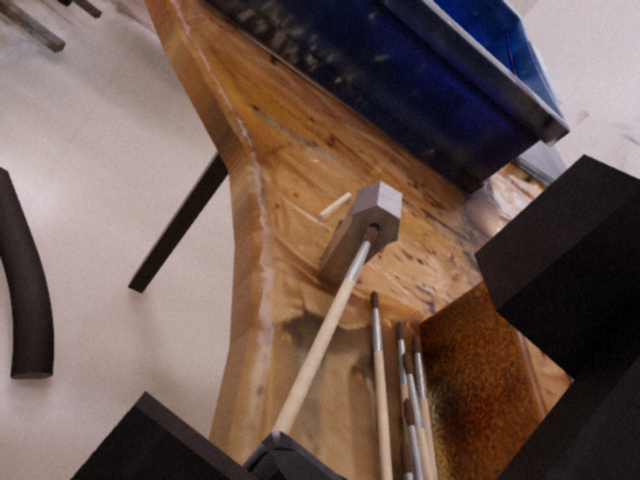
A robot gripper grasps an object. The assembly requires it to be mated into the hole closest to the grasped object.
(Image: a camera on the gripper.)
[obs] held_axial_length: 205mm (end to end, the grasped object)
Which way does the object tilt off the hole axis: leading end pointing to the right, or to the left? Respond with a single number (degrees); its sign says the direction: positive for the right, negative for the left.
9.2

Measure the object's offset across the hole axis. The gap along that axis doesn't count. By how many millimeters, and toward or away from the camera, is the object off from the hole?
2 mm toward the camera.
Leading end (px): (374, 226)
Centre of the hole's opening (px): (374, 227)
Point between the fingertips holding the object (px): (268, 463)
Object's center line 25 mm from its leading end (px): (363, 251)
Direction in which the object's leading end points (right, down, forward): [0.33, -0.56, 0.76]
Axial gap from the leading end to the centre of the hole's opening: 3 mm
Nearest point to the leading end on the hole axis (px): (374, 230)
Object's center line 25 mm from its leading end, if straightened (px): (370, 252)
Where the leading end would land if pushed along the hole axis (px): (375, 224)
